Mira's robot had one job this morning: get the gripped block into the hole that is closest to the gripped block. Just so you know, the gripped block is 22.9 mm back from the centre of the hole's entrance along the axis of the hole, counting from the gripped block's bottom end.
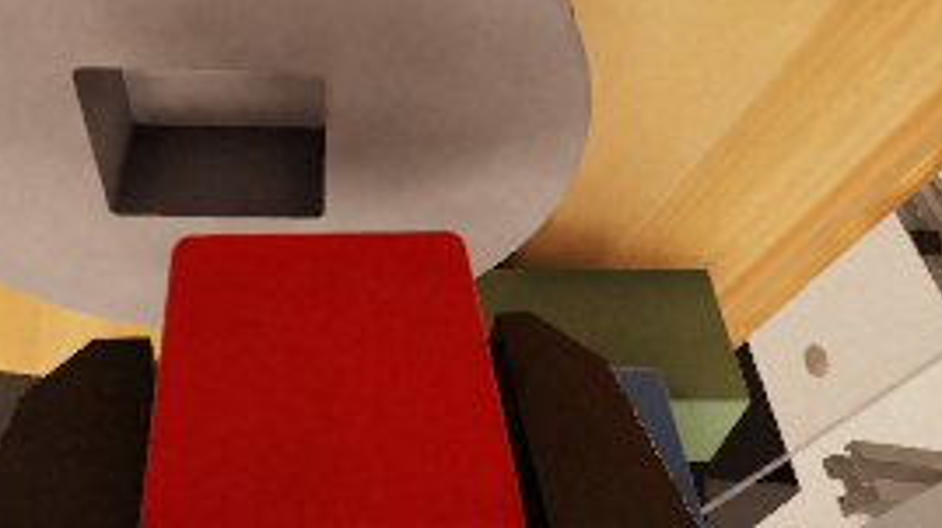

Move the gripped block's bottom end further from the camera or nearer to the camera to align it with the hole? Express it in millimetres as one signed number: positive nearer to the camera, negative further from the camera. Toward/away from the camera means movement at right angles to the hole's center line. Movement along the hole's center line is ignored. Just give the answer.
-2
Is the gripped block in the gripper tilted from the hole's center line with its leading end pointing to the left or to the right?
left
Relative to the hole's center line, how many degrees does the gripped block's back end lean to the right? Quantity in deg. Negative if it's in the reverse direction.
3
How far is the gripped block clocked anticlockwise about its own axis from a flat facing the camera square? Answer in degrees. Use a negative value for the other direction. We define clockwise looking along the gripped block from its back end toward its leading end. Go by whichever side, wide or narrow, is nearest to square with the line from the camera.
-3
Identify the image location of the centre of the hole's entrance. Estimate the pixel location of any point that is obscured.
(208, 150)
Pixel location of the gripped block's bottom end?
(316, 305)
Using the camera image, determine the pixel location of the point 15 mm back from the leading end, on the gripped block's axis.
(320, 442)
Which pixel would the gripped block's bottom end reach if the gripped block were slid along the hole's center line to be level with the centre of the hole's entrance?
(322, 147)
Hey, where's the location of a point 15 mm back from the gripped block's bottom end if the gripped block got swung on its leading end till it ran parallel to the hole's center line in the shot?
(311, 444)
